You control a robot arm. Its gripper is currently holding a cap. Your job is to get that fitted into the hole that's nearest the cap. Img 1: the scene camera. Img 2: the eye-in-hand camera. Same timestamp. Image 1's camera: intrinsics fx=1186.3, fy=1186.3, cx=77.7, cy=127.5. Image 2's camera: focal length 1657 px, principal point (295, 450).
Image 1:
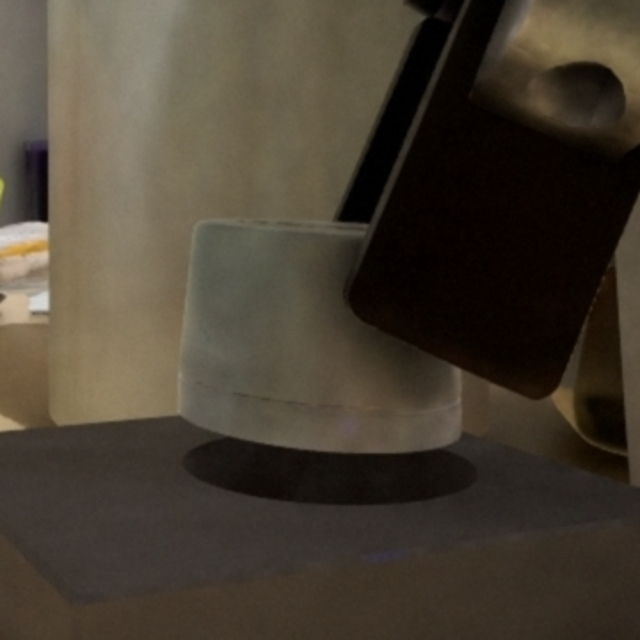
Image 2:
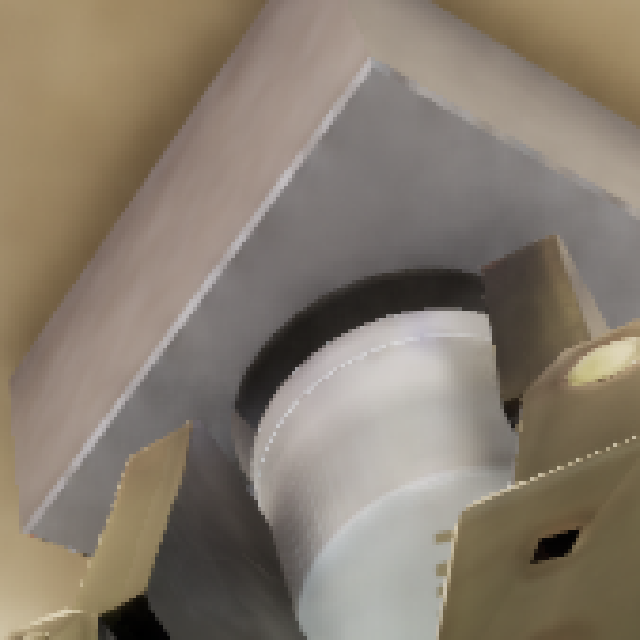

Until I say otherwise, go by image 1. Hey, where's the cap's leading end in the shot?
(316, 417)
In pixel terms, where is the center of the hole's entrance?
(326, 463)
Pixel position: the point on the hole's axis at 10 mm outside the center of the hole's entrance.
(325, 374)
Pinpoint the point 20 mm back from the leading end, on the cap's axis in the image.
(323, 241)
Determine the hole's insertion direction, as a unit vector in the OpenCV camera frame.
[0.01, 1.00, -0.03]
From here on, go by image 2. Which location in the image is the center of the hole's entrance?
(396, 406)
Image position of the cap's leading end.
(413, 447)
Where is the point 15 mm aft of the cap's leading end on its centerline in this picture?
(448, 548)
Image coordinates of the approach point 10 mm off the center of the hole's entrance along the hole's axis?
(419, 472)
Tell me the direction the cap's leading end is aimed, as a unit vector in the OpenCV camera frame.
[-0.15, -0.61, 0.78]
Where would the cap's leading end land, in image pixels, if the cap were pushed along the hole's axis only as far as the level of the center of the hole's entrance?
(401, 413)
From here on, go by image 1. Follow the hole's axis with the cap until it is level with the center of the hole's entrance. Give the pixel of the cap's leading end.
(317, 463)
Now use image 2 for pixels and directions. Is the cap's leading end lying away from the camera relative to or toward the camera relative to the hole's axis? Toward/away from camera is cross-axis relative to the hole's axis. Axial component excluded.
away
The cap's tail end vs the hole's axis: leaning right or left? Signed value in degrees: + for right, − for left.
0
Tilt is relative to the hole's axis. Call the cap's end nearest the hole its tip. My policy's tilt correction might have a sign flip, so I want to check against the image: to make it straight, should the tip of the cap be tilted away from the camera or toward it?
The tip should be tilted toward the camera.
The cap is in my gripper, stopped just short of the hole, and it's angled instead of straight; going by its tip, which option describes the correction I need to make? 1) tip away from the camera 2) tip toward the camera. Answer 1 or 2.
2
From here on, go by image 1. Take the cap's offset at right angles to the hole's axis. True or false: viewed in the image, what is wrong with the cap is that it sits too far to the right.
False
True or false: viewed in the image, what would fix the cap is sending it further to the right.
True
